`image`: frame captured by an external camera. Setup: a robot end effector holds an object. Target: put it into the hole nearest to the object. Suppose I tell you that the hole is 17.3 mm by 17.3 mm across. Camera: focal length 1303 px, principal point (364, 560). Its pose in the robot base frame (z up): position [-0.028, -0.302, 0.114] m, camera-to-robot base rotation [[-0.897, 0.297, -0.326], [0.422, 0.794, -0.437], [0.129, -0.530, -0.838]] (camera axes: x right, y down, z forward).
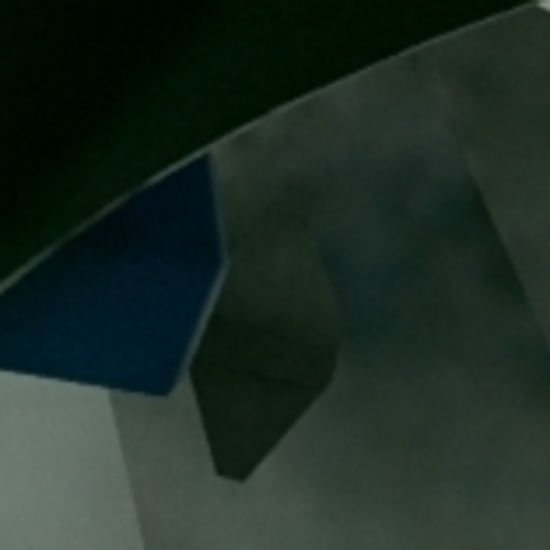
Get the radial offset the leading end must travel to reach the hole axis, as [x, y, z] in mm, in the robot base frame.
[0.9, 5.8, 0.0]

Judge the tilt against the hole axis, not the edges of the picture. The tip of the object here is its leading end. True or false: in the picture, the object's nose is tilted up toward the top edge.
True

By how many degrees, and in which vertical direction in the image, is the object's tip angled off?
4° up

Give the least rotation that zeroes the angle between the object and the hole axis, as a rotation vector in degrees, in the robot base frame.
[-6, -12, 8]

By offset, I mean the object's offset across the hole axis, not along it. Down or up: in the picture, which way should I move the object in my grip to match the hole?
down

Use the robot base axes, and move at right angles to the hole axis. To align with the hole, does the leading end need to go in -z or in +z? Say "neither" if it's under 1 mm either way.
neither

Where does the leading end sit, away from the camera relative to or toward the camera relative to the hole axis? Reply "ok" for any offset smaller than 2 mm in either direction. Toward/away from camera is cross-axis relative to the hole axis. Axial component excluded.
away

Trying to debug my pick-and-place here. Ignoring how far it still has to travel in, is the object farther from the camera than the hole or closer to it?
Farther

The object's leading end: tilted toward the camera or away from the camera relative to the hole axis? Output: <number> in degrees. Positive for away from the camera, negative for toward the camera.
-15

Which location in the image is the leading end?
(201, 271)

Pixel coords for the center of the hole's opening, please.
(257, 340)

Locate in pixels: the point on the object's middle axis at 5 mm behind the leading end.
(134, 257)

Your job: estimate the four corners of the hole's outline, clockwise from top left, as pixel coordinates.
(291, 172), (355, 354), (224, 504), (177, 329)

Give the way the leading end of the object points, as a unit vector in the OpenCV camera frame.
[0.91, 0.11, 0.39]

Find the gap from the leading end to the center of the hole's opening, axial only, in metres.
0.0033 m

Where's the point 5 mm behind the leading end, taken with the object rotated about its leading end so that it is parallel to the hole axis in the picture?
(140, 254)

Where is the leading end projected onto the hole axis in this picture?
(218, 331)

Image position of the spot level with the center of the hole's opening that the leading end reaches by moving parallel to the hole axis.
(238, 281)

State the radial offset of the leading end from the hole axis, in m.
0.0059 m
